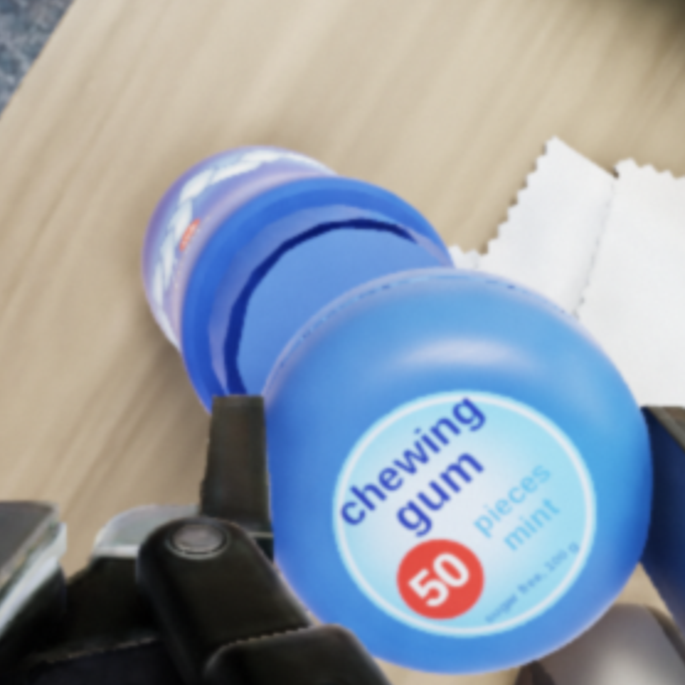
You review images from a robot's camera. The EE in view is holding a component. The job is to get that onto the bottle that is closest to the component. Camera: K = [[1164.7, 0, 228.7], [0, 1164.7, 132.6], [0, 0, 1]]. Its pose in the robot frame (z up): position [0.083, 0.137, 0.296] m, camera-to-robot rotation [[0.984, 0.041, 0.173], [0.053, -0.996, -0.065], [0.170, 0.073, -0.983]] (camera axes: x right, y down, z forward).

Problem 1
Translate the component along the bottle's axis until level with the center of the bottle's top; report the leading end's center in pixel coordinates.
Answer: x=362, y=372

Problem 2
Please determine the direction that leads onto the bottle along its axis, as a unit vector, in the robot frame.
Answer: [0.00, 0.00, -1.00]

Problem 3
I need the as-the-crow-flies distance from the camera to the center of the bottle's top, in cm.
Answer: 21.1 cm

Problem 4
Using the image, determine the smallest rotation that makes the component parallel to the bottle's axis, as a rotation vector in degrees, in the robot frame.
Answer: [-5, 12, 0]

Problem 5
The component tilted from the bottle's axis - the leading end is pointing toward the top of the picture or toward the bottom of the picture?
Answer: Up

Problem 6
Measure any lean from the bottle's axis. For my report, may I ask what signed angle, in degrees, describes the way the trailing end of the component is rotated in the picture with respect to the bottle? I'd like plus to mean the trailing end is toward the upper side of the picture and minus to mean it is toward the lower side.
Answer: -5°

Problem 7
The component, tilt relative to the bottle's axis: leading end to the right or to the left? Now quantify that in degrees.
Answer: Right, 12 degrees

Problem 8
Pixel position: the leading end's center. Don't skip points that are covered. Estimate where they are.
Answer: x=439, y=448

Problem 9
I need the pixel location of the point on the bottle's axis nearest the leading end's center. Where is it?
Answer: x=431, y=416

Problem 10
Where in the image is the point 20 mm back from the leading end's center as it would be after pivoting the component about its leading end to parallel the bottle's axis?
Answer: x=494, y=501

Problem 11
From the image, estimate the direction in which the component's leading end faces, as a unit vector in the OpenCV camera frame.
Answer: [0.04, -0.16, 0.99]

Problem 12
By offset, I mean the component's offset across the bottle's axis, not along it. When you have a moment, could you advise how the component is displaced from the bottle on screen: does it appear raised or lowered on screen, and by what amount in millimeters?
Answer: Lowered, 4.7 mm

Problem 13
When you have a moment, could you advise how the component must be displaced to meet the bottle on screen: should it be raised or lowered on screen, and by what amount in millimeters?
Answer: Raised, 4.7 mm

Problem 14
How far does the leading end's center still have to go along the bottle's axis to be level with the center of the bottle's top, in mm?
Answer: 39.4 mm

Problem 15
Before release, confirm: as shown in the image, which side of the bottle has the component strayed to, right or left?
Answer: Right

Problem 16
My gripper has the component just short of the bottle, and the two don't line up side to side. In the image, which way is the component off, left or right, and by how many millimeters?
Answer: Right, 1.3 mm

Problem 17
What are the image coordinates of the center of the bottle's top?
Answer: x=355, y=347

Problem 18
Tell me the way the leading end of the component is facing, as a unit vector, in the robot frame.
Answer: [0.21, 0.09, -0.97]

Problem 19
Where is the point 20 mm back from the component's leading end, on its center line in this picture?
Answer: x=461, y=514

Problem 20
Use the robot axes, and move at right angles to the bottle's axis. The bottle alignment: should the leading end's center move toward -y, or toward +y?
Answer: +y
